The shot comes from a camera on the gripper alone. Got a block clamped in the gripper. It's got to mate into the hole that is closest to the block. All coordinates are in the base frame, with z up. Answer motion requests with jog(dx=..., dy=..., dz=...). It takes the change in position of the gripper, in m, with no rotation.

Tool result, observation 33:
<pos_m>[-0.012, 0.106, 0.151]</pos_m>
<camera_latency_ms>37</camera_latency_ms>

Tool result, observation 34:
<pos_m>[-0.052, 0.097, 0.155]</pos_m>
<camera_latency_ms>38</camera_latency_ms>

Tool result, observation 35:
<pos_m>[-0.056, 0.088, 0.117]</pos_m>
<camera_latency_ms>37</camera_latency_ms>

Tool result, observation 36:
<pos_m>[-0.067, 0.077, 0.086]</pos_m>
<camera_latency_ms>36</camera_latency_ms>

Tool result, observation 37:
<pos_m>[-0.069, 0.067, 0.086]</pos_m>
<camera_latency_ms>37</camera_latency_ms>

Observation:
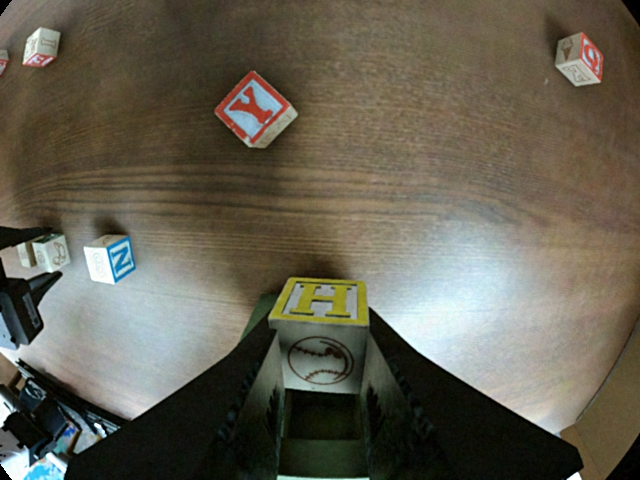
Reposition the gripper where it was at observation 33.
jog(dx=0.057, dy=0.039, dz=0.065)

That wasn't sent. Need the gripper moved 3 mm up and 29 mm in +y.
jog(dx=0.000, dy=0.029, dz=0.003)
